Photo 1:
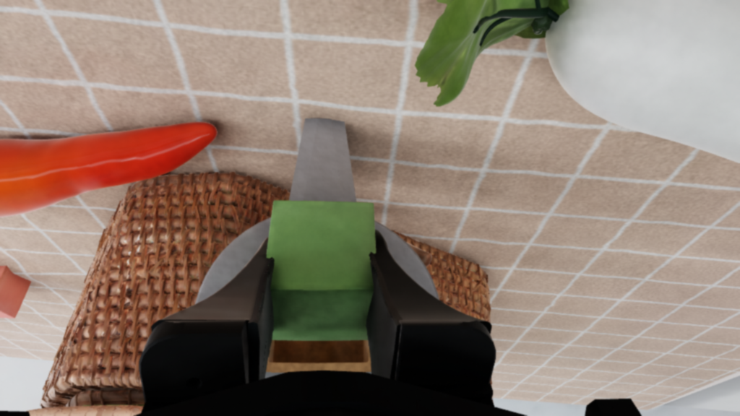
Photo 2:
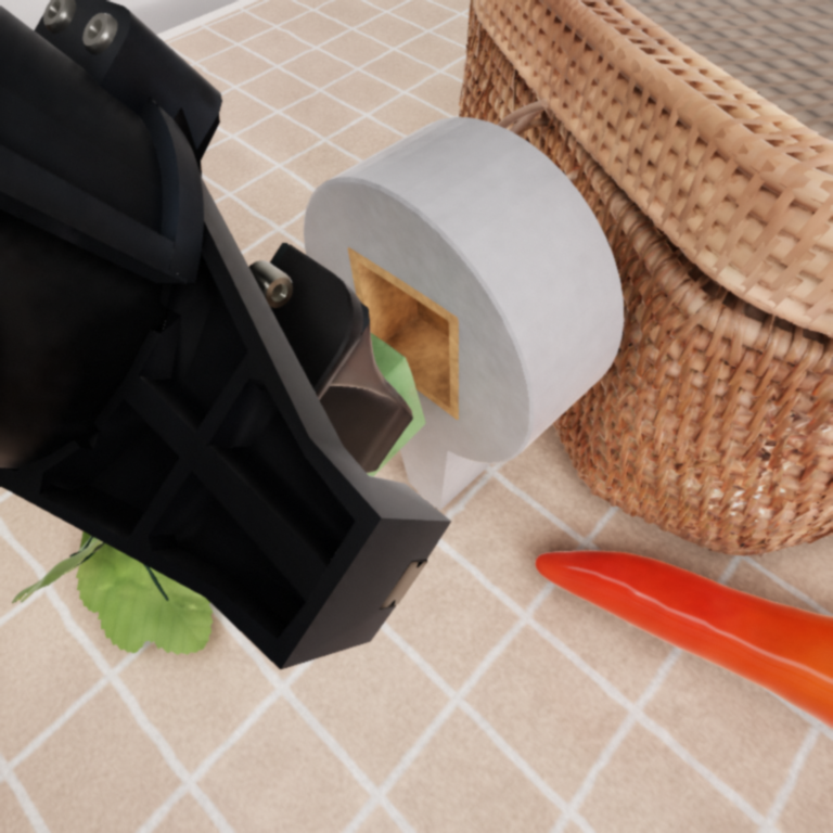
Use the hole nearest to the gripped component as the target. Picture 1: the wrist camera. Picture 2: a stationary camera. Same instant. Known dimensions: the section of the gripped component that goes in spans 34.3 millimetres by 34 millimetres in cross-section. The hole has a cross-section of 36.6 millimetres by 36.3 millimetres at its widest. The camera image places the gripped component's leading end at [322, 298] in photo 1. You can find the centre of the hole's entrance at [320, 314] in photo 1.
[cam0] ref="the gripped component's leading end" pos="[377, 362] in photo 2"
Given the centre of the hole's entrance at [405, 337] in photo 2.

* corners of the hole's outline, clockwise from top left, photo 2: [355, 259], [448, 320], [451, 409], [372, 349]
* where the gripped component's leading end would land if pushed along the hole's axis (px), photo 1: [321, 308]
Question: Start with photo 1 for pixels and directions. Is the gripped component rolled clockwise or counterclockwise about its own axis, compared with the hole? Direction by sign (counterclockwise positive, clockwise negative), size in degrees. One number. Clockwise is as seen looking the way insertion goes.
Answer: 0
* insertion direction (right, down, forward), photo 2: [0.72, -0.58, 0.38]
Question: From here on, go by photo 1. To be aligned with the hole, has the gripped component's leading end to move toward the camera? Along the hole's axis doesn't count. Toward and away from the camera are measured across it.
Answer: yes
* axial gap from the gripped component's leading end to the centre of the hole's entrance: 11 mm
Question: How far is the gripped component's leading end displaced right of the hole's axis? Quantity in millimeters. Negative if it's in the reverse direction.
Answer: 0
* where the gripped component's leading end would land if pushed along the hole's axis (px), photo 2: [404, 341]
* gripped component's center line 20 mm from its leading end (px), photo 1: [322, 267]
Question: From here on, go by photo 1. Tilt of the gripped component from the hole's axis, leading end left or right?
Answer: right
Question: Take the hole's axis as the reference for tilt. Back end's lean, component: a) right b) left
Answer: b
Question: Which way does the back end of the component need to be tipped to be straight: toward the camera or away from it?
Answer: The back end needs to be tipped toward the camera.
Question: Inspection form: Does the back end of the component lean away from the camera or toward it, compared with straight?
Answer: The back end leans 10° away from the camera.
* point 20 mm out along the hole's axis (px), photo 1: [321, 294]
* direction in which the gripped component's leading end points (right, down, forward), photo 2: [0.68, -0.69, 0.25]
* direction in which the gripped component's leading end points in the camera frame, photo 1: [-0.07, 0.64, 0.76]
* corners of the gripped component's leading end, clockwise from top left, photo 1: [279, 259], [366, 260], [369, 341], [271, 341]
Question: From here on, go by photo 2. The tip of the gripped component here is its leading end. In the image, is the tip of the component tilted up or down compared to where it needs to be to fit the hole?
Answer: up
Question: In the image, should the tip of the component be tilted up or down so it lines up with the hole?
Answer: down
